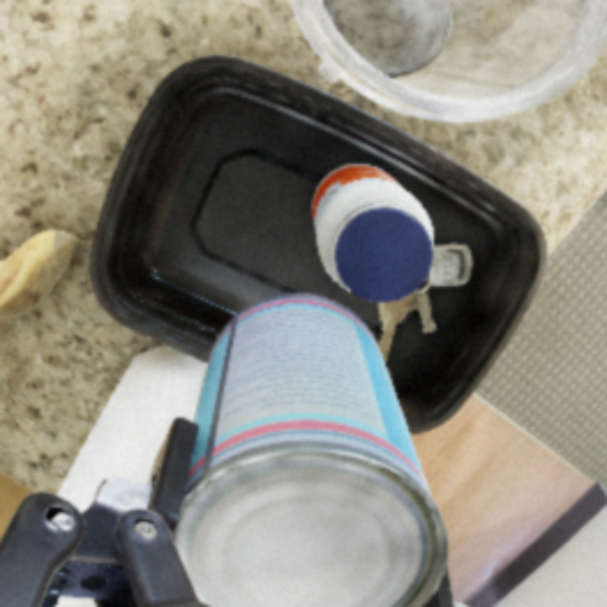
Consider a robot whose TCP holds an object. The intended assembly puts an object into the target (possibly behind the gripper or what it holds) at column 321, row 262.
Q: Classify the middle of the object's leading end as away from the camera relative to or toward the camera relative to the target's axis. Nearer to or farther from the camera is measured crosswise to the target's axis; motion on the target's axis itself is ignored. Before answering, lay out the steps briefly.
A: Leading end at (295, 374), target at (321, 262)
Gap along the axis ≈ 71.1 mm
Pushed straight in, it lands at (293, 313)
Its miss has a component of 47.9 px away from the camera
Scale that way ≈ 1.84 px/mm
Offset = 47.9 / 1.84 = 26.0 mm
Answer: away

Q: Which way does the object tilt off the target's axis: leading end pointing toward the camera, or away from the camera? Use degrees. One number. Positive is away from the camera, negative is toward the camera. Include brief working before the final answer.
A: Leading end at (295, 374)
50 mm back along its center line: (298, 439)
If it were straight, that would be at (297, 440)
The difference has a component of 1.5 px toward the camera
At about 2.46 px/mm, that's 1.5 / 2.46 = 0.6 mm
Its back end leans asin(0.6 / 50) = 1° that way, so its leading end points away from the camera
Answer: 1

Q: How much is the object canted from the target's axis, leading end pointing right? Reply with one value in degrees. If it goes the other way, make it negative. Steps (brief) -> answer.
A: Leading end at (295, 374)
50 mm back along its center line: (298, 439)
If it were straight, that would be at (297, 440)
The difference has a component of 1.1 px right
At about 2.93 px/mm, that's 1.1 / 2.93 = 0.4 mm
Its back end leans asin(0.4 / 50) = 0° that way
Answer: 0

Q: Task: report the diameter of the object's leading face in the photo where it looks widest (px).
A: 172 px

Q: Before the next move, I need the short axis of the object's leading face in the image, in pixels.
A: 155 px

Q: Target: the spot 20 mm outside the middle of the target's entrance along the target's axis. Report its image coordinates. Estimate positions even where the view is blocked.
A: (323, 274)

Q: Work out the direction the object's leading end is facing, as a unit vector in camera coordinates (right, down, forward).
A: [-0.09, -0.50, 0.86]

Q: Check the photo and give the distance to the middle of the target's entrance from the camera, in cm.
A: 30.5 cm
